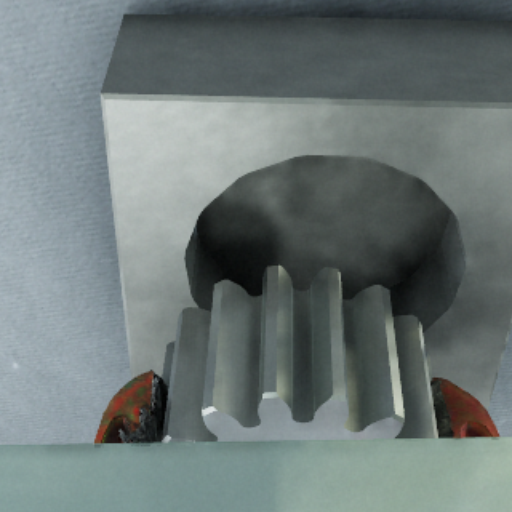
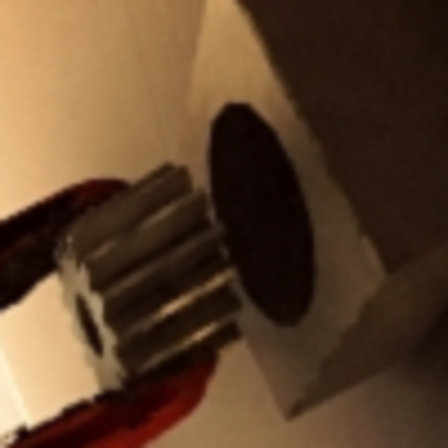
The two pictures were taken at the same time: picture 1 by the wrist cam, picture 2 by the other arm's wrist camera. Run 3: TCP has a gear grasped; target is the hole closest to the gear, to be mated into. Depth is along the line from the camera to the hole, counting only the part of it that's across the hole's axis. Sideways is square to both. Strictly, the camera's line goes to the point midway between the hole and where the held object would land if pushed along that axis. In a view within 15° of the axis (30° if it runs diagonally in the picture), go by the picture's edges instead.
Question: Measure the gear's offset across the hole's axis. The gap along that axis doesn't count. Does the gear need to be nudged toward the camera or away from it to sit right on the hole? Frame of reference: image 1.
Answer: Toward it
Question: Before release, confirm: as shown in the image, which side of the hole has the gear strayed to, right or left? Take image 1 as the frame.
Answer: Left
